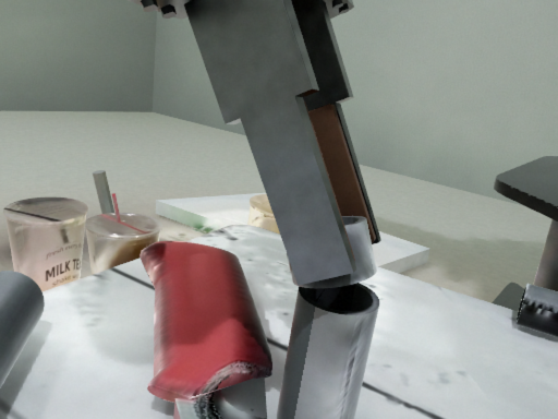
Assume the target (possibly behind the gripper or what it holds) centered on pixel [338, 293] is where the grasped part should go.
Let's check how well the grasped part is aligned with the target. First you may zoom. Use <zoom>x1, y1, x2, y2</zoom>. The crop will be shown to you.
<zoom>260, 240, 430, 410</zoom>
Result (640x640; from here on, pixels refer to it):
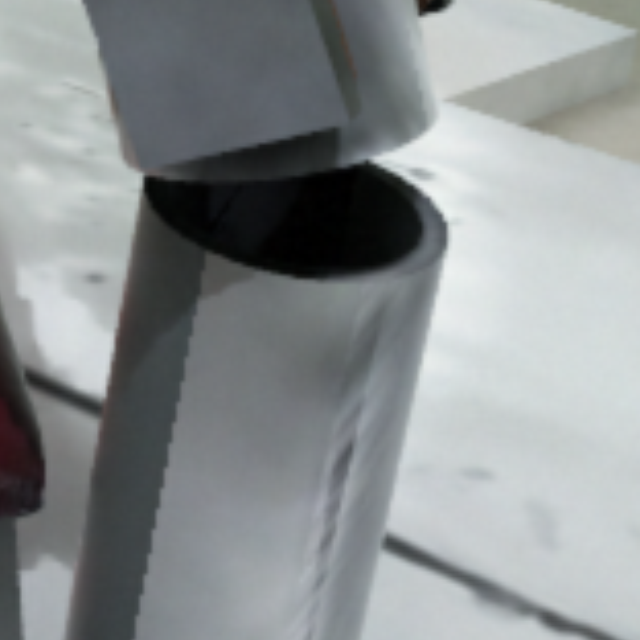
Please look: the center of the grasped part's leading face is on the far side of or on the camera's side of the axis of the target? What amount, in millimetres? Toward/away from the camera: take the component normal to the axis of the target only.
far side, 0.9 mm
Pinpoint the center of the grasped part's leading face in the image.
(282, 140)
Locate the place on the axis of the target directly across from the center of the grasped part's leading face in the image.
(303, 148)
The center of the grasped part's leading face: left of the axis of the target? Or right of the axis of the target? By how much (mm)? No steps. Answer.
left, 1.8 mm
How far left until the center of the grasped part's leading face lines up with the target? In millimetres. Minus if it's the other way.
-1.8
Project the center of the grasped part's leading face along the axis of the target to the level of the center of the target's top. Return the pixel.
(273, 191)
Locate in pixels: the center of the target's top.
(294, 200)
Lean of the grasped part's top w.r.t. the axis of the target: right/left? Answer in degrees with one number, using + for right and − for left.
-19
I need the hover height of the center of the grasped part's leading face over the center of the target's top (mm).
4.6 mm
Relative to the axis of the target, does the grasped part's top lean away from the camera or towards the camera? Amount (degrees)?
away, 9°
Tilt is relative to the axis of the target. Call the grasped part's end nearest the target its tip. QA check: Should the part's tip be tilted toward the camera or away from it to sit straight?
The tip should be tilted 9° away from the camera.
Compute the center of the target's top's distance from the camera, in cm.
15.2 cm
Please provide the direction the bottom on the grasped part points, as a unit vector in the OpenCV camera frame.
[0.18, 0.98, 0.08]
